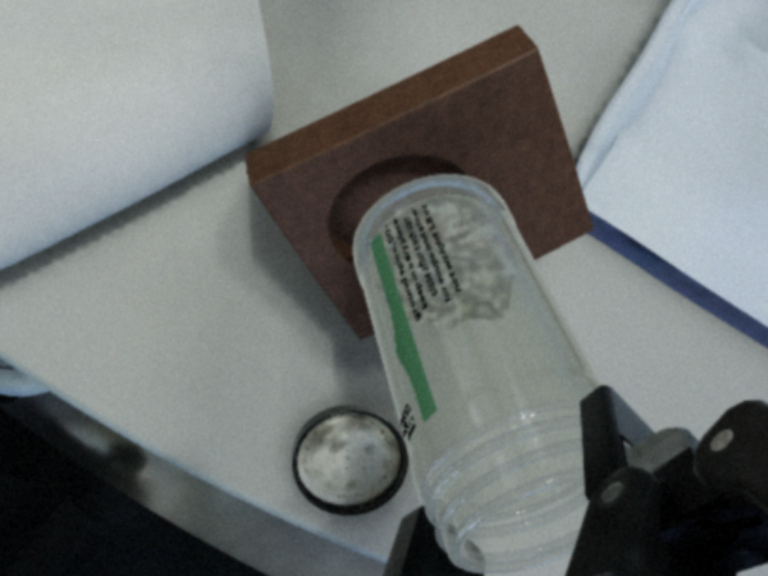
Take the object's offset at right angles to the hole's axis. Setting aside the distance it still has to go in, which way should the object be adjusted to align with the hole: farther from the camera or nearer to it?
Farther
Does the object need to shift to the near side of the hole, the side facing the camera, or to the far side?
far
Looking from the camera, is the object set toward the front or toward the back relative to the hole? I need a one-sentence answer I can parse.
It is set toward the front.
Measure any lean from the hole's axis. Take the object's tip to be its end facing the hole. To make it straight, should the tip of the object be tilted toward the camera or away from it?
The tip should be tilted 2° toward the camera.
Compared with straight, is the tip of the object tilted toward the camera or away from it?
The tip is tilted 2° away from the camera.
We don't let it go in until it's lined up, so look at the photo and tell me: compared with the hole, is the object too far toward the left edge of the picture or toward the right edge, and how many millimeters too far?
Toward the right edge, 5.9 mm
